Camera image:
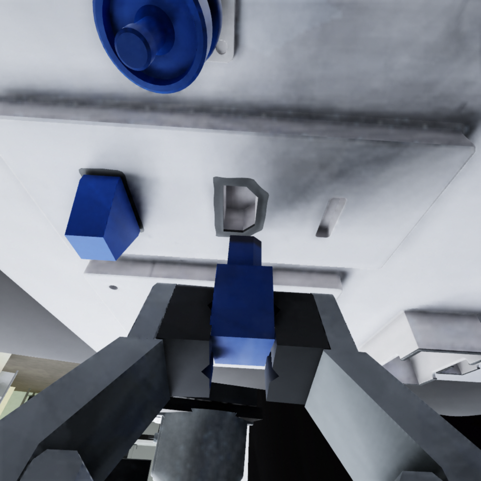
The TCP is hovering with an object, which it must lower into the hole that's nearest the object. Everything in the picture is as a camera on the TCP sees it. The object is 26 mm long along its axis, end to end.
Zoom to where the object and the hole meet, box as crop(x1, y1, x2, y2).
crop(120, 180, 380, 440)
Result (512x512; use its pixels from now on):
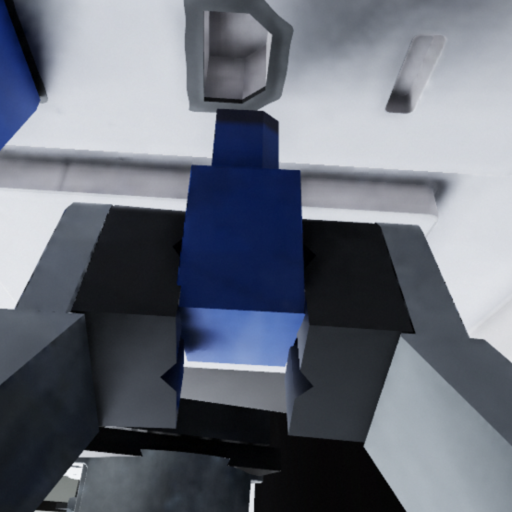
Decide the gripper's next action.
Tilt the object's rear end 2° toward the camera, pivoting on its leading end. Shift the object 2.1 mm left and 4.0 mm toward the camera. Then push it straight in.
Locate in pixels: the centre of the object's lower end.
(246, 147)
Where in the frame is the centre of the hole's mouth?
(236, 62)
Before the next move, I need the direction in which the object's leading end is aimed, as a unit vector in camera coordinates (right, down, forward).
[0.05, -0.78, 0.62]
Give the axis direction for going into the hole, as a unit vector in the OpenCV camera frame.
[0.04, -0.76, 0.65]
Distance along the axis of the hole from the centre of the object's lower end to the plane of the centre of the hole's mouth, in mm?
12.9 mm
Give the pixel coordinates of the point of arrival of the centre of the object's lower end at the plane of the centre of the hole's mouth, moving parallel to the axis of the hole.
(249, 82)
